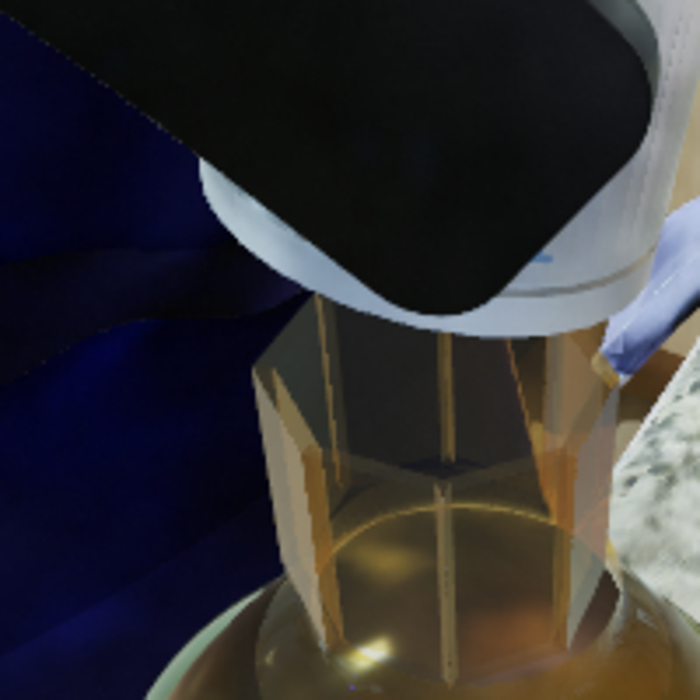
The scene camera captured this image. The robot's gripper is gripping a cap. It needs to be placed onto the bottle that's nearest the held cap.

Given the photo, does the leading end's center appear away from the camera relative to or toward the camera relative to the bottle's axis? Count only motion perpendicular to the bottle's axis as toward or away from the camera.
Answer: Away
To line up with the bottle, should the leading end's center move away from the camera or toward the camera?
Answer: Toward
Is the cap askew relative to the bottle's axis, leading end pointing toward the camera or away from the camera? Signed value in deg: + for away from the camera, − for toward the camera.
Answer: -4.1
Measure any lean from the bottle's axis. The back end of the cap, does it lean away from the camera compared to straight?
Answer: Yes
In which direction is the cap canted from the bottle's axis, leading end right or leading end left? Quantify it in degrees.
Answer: 8.7° left
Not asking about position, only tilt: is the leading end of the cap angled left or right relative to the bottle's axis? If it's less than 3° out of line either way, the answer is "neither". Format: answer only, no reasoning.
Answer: Left
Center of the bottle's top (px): (442, 371)
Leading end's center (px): (439, 207)
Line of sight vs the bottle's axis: 50.0°
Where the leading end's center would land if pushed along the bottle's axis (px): (444, 353)
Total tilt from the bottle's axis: 9.6°
